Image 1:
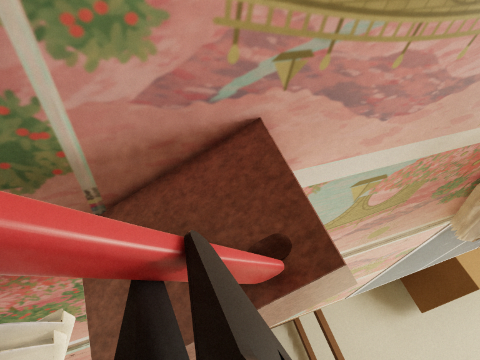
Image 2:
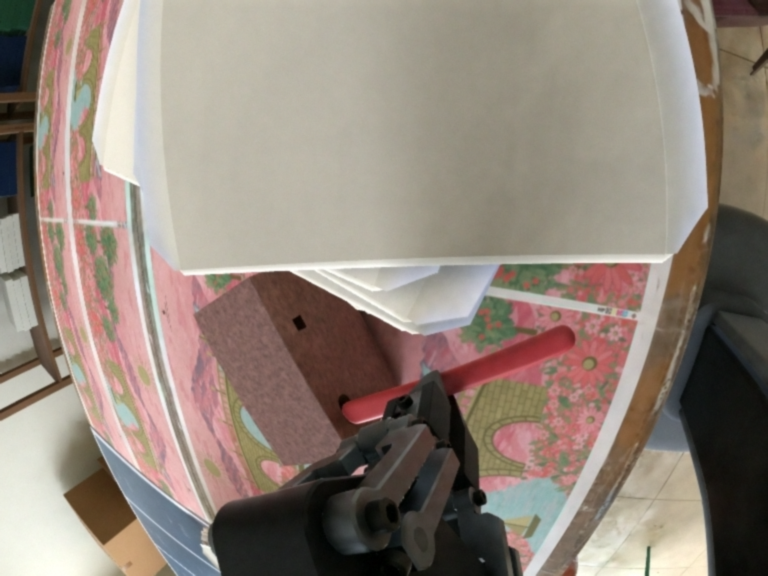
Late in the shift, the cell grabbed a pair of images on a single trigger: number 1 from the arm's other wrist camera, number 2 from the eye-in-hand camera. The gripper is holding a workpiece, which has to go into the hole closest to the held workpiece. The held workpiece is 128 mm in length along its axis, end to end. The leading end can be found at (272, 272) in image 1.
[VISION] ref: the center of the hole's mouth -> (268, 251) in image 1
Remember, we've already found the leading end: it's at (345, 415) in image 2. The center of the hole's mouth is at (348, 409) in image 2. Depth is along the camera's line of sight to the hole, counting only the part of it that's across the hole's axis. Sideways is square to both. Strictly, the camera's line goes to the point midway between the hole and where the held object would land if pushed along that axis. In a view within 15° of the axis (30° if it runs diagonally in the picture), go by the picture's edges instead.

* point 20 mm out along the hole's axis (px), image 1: (251, 240)
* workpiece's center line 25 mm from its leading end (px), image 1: (245, 269)
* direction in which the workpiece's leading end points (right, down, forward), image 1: [0.42, 0.30, 0.86]
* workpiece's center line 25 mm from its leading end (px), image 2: (378, 405)
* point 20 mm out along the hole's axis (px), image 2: (375, 402)
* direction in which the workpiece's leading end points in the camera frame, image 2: [-0.75, 0.42, 0.51]
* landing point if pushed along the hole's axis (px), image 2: (339, 416)
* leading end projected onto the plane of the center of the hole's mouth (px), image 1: (275, 274)

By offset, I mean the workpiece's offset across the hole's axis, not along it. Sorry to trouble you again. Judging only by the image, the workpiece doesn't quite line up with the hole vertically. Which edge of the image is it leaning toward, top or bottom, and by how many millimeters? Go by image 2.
Bottom, 3.0 mm

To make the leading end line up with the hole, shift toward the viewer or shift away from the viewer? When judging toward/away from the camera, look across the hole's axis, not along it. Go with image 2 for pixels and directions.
away

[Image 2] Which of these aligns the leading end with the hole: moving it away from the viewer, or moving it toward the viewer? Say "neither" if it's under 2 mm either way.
away

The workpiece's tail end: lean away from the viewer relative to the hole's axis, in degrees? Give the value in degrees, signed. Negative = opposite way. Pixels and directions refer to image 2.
-5

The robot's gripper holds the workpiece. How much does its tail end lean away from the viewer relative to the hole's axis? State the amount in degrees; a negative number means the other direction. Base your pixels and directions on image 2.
-5

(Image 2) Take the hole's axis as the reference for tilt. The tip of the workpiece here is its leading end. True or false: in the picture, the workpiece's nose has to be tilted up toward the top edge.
True

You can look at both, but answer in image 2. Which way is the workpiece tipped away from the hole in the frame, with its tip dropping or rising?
dropping
